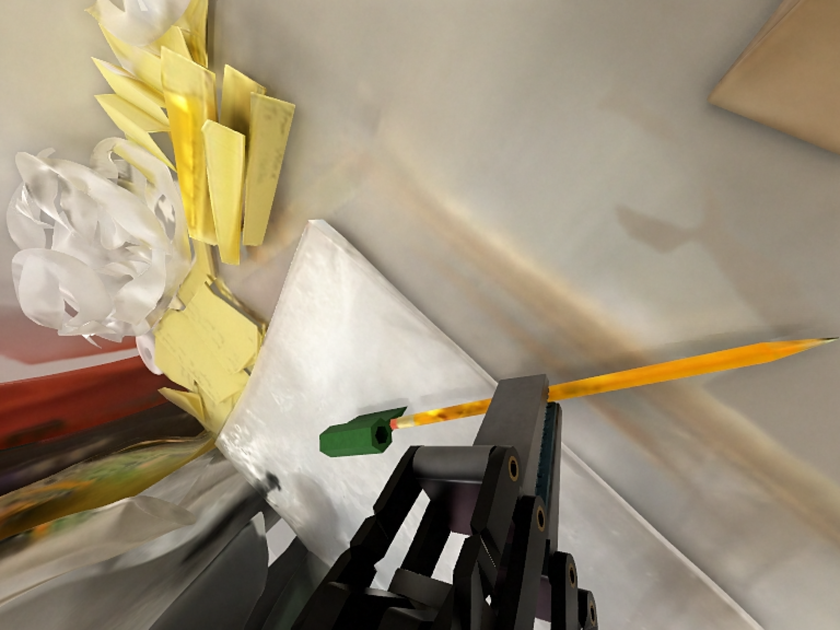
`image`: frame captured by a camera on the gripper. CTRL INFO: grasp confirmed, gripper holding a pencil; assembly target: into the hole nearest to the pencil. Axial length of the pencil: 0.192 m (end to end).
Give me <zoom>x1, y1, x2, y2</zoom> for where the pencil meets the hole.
<zoom>330, 370, 440, 480</zoom>
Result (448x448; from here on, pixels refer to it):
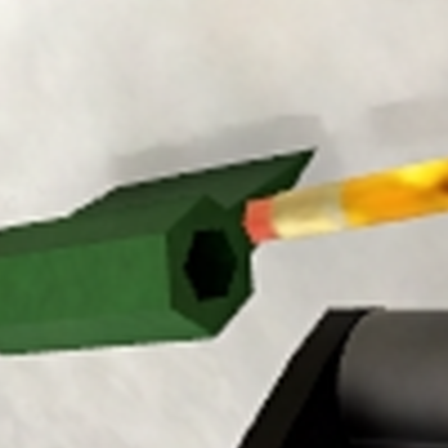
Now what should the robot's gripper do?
Swing the pencil's back end 6 deg toward the camera, pivoting on its leading end. Shift the pencil 5 mm down in the image. Then push it straight in.
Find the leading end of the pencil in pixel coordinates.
(252, 222)
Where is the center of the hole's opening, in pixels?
(211, 264)
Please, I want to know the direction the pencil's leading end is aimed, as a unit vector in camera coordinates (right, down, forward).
[-0.83, 0.32, 0.45]
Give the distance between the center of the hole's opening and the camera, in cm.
21.0 cm
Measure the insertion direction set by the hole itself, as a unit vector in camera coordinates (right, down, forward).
[-0.78, 0.31, 0.54]
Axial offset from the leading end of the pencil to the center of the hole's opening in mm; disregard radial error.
10 mm
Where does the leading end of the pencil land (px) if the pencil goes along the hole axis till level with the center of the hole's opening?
(207, 229)
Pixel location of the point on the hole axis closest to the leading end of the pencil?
(256, 258)
